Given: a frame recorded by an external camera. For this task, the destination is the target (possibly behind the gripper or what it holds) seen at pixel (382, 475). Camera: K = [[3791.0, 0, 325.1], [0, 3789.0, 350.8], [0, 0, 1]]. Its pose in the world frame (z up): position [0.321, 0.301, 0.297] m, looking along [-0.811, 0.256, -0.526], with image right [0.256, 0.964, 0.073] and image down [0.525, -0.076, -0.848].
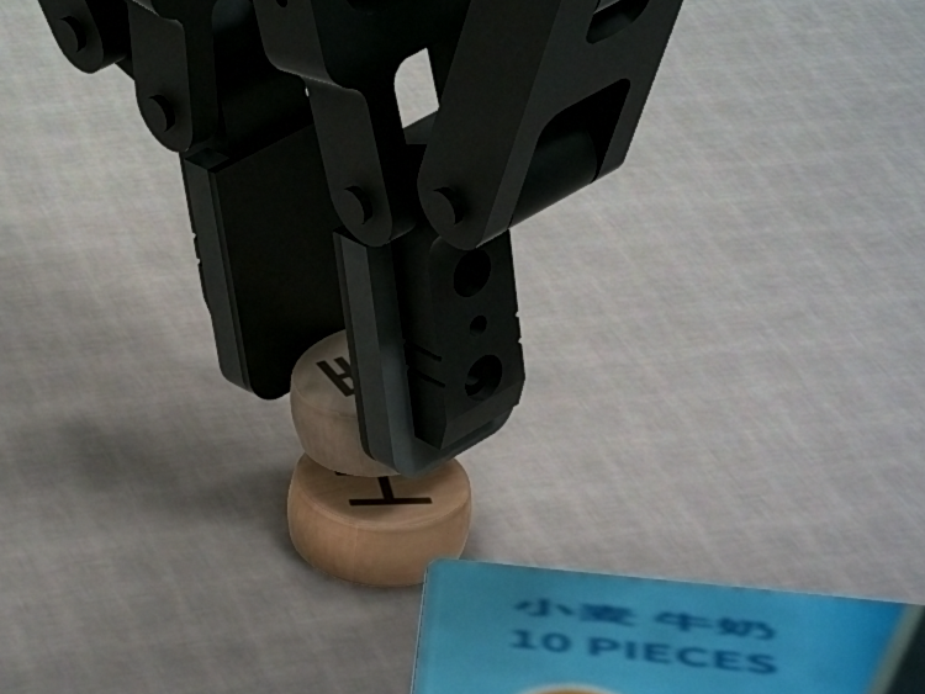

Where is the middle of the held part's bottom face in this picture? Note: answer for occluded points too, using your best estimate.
(387, 430)
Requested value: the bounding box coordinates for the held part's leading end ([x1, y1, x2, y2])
[298, 382, 475, 480]
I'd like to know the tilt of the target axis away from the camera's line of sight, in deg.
56
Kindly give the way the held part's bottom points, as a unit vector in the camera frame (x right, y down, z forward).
[0.12, 0.85, 0.52]
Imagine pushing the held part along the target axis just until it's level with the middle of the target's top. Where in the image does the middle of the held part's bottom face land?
(384, 455)
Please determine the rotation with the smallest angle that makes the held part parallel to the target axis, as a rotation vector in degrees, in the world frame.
[-10, 3, 0]
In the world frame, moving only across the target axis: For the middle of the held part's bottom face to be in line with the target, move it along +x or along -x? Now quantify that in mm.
4.9 mm +x
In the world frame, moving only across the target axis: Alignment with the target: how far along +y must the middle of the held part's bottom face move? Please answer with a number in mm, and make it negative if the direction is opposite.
-1.7
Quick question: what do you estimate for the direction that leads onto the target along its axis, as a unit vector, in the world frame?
[0.00, 0.00, -1.00]
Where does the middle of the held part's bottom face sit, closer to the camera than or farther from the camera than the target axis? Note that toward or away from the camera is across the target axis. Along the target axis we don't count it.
farther
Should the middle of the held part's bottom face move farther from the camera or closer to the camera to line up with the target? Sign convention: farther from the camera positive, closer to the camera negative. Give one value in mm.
-5.1
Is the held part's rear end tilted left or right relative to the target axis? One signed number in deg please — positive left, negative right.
11
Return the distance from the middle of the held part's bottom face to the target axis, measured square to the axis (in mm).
5.1
